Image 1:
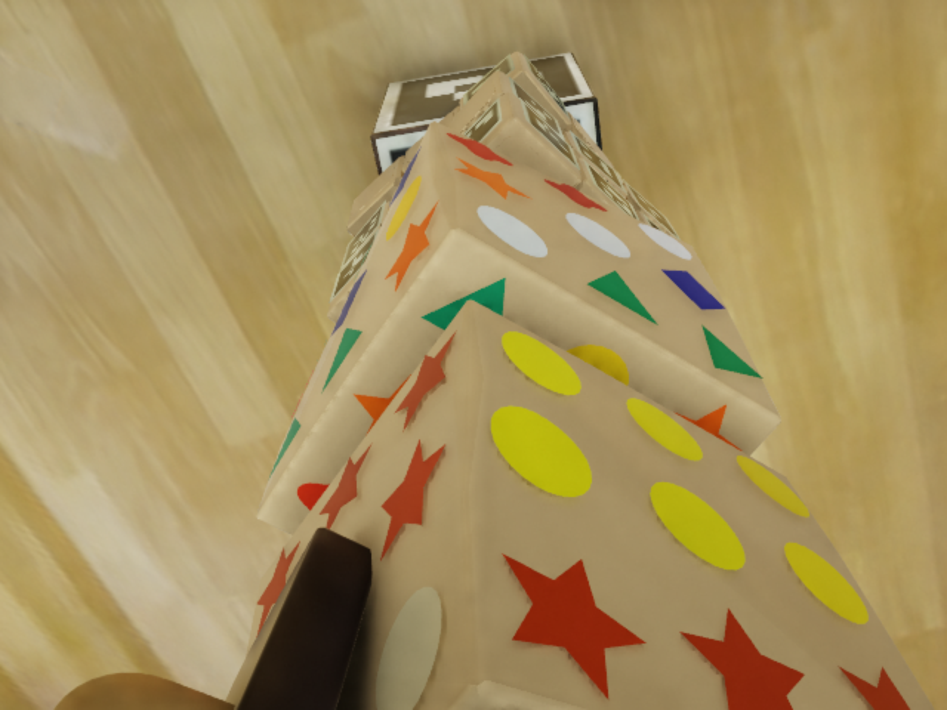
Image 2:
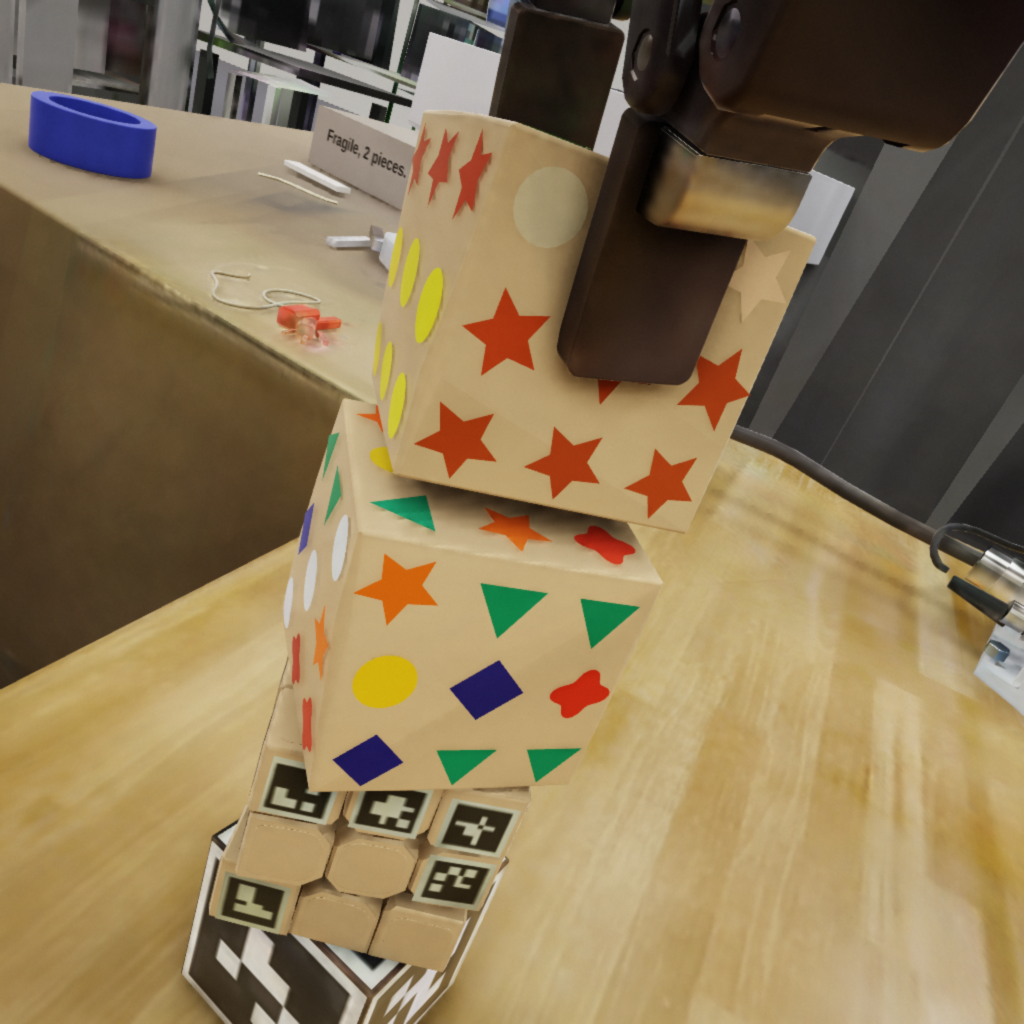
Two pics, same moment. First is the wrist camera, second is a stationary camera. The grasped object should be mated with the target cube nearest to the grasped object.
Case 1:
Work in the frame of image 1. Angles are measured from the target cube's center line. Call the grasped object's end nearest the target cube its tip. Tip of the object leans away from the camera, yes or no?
No

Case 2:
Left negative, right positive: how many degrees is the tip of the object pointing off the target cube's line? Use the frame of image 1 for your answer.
-3°

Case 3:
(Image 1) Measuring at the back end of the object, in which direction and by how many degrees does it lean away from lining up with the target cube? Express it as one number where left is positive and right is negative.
-3°

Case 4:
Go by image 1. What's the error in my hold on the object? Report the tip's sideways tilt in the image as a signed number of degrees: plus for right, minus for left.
-3°

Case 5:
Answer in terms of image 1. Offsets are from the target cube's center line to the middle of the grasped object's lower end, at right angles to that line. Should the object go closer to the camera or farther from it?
Closer

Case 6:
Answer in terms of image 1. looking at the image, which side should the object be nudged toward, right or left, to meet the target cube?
left
